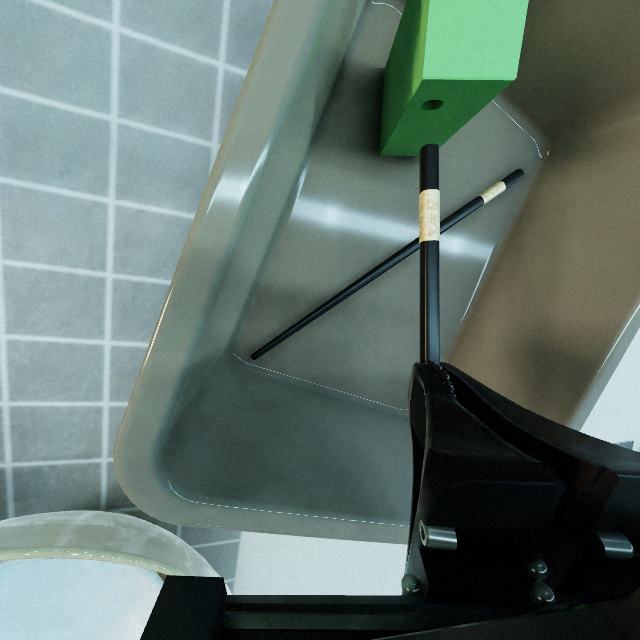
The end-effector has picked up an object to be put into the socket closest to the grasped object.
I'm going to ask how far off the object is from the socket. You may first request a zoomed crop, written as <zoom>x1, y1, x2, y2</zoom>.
<zoom>360, 60, 530, 230</zoom>
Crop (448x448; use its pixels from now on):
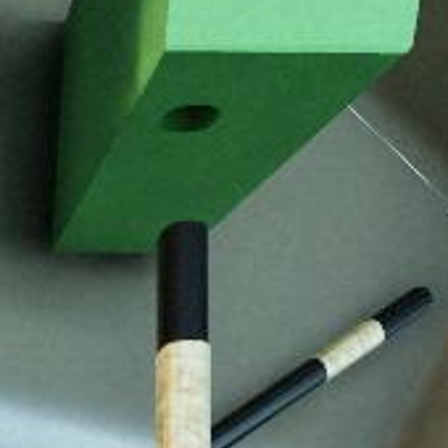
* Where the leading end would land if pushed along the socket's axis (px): (195,103)
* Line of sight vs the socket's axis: 68 degrees

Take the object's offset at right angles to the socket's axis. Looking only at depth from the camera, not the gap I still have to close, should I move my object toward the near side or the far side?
Toward the far side.

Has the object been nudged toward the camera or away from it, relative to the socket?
Toward it
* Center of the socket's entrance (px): (188,119)

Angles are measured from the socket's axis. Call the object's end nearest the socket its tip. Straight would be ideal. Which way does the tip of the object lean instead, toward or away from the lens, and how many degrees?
Away from the lens, 13°
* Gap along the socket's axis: 17.4 mm
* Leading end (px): (182,231)
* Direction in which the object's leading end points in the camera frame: [0.00, -1.00, 0.00]

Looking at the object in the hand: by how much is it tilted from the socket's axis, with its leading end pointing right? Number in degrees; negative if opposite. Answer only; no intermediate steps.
-6
